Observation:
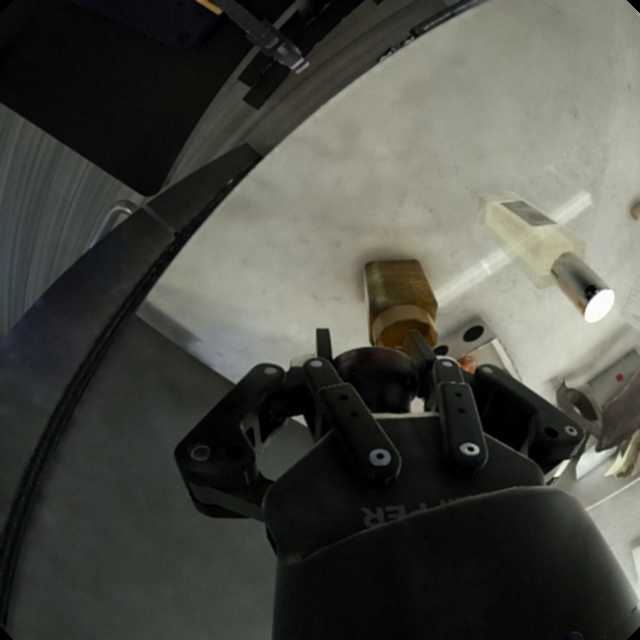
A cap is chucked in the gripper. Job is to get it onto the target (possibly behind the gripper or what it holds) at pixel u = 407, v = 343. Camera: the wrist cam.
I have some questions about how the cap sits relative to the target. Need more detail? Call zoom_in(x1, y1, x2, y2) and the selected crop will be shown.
zoom_in(270, 260, 490, 480)
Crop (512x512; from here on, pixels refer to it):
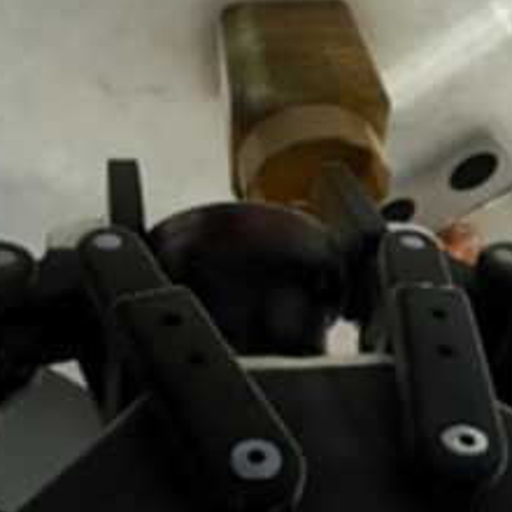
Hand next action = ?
Tilt the cap's tail end 4 degrees right and 3 degrees towards the camera, pivoting on its leading end. Move the cap 22.8 mm right and 12.1 mm away from the camera. Then guide it straight on.
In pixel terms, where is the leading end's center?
x=234, y=259
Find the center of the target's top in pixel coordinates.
x=318, y=193
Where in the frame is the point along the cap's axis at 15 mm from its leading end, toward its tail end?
x=237, y=317
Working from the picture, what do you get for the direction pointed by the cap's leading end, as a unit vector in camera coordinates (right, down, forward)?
[0.07, -0.69, 0.72]
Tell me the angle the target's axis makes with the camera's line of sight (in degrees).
46
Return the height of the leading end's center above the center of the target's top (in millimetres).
26.2
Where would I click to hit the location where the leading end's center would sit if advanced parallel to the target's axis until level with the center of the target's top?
x=224, y=178
